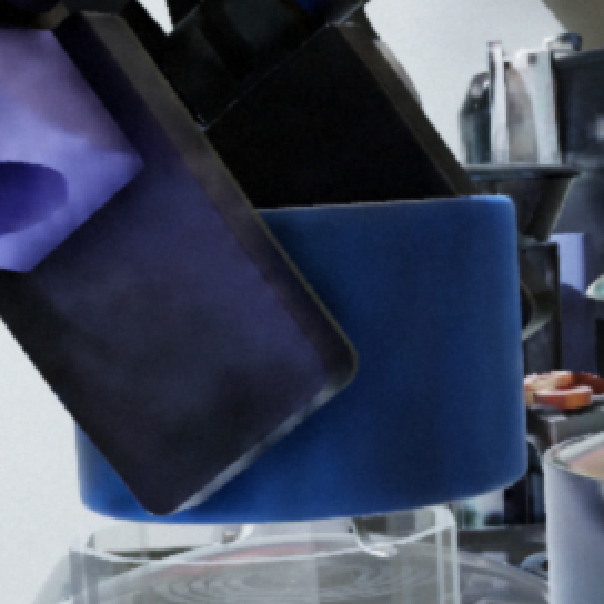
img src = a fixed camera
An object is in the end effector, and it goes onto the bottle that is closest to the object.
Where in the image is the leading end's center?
(305, 492)
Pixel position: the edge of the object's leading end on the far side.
(302, 465)
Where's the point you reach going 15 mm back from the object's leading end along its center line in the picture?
(296, 332)
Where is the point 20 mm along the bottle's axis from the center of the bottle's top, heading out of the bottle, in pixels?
(250, 314)
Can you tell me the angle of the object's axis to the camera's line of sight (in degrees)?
82
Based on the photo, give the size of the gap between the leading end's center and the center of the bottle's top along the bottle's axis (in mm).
2.9
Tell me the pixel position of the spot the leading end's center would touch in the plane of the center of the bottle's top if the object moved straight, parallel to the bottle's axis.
(307, 523)
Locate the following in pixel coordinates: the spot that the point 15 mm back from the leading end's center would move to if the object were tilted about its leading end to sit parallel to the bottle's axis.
(296, 332)
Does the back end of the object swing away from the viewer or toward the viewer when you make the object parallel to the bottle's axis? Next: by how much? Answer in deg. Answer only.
1° toward
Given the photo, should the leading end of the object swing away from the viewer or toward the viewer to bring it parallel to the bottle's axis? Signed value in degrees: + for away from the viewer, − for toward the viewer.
1
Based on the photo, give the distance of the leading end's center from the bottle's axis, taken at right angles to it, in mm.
4.2
